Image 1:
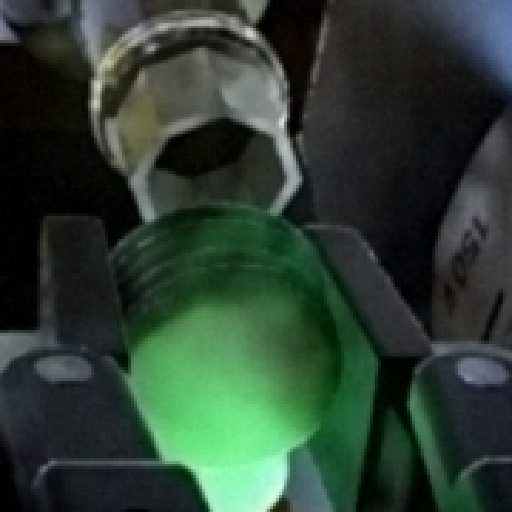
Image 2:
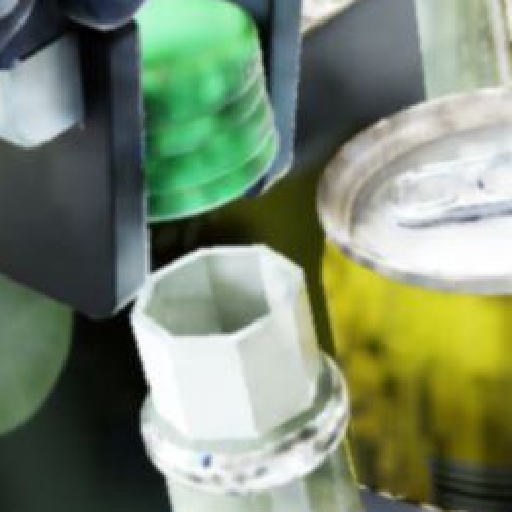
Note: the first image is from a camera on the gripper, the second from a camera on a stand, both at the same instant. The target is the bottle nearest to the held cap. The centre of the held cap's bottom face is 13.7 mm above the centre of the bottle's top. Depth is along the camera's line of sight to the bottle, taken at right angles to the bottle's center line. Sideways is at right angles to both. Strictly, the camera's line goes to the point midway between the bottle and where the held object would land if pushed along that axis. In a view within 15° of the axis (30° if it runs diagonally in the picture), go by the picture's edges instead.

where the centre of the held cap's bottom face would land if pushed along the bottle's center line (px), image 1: (186, 220)
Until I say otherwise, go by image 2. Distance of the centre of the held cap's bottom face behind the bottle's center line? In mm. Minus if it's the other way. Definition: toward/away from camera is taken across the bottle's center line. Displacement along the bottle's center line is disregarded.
+5.8
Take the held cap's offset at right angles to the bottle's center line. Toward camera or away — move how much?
5.8 mm toward the camera.
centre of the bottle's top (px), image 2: (215, 292)
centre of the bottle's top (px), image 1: (215, 182)
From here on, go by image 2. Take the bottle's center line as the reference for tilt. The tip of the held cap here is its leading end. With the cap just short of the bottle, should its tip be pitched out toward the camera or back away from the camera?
Back away from the camera
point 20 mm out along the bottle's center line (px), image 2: (180, 144)
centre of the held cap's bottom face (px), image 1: (206, 289)
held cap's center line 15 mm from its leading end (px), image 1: (224, 377)
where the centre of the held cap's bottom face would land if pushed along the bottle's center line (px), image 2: (192, 270)
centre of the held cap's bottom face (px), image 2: (169, 172)
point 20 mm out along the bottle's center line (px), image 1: (250, 285)
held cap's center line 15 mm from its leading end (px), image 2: (144, 53)
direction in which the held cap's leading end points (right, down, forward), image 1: [0.02, -0.55, 0.84]
